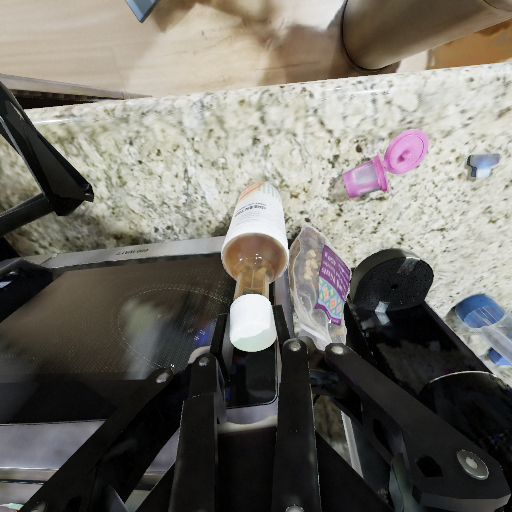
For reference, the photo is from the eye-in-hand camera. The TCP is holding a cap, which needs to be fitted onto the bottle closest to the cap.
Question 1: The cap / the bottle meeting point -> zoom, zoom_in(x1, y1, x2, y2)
zoom_in(220, 260, 320, 360)
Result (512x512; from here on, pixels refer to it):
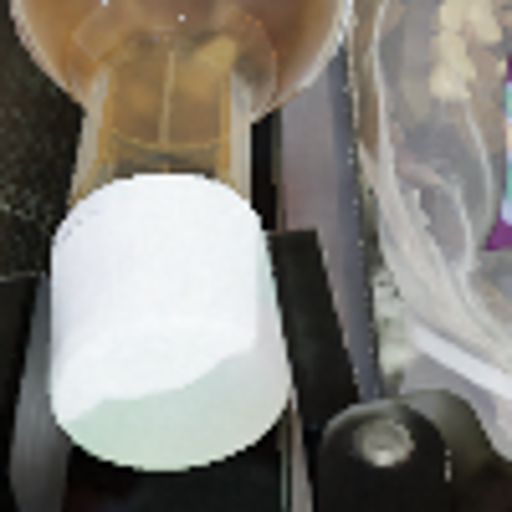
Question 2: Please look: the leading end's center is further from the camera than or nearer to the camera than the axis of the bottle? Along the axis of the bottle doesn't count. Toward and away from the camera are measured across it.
Further
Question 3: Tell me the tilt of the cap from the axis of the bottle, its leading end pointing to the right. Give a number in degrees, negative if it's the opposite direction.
-5.9
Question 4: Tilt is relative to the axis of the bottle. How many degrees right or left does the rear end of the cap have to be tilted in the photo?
5.9° left.
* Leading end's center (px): (159, 252)
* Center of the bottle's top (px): (159, 211)
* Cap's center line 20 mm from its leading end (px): (164, 374)
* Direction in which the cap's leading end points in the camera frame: [-0.06, -0.56, 0.82]
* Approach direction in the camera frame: [0.05, -0.56, 0.83]
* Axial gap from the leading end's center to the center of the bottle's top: 4 mm
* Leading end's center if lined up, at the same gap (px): (157, 232)
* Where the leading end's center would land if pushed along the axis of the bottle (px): (160, 231)
